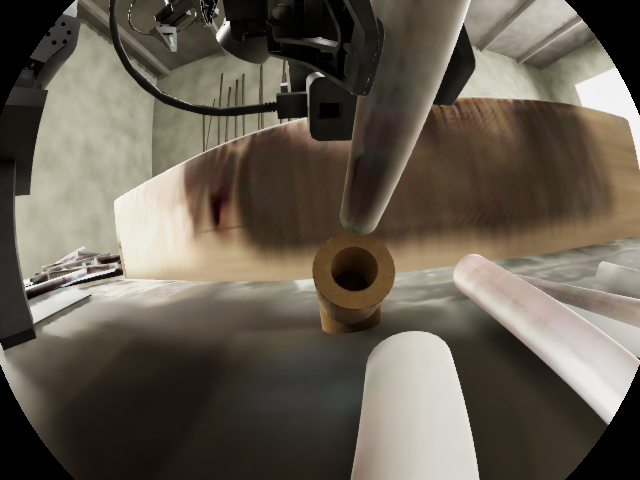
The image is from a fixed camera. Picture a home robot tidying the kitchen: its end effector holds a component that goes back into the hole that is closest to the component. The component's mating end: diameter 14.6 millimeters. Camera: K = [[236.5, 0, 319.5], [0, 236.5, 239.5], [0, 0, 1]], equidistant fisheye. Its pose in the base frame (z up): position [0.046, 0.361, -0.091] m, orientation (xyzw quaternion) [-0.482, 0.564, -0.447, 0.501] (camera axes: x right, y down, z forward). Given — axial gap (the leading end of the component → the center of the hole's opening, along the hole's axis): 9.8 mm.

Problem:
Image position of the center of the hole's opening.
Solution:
[354, 268]

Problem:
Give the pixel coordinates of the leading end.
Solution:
[358, 220]

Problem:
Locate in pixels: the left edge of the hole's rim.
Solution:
[331, 263]

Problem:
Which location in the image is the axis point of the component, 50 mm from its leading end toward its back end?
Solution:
[400, 78]

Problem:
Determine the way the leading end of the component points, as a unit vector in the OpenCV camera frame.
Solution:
[-0.07, 0.53, 0.84]

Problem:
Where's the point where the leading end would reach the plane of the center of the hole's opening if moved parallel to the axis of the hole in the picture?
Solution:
[355, 234]

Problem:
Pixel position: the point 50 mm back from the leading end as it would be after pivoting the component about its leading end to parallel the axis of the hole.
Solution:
[375, 79]

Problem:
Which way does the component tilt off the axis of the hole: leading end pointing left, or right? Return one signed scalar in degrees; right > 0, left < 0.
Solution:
-5.9

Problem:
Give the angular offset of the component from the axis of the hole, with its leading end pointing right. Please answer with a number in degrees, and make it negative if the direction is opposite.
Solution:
-5.9

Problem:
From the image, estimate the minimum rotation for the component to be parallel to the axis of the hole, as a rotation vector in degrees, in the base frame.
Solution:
[-4, -2, -6]

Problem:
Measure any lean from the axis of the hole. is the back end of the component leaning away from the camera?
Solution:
yes

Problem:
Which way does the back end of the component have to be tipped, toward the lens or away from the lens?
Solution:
Toward the lens

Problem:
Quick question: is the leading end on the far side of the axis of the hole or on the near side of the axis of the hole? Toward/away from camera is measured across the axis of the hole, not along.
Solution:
Far side

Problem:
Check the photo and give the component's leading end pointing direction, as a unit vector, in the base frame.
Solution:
[0.79, 0.12, -0.60]

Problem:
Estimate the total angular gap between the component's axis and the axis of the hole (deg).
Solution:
7.6 deg
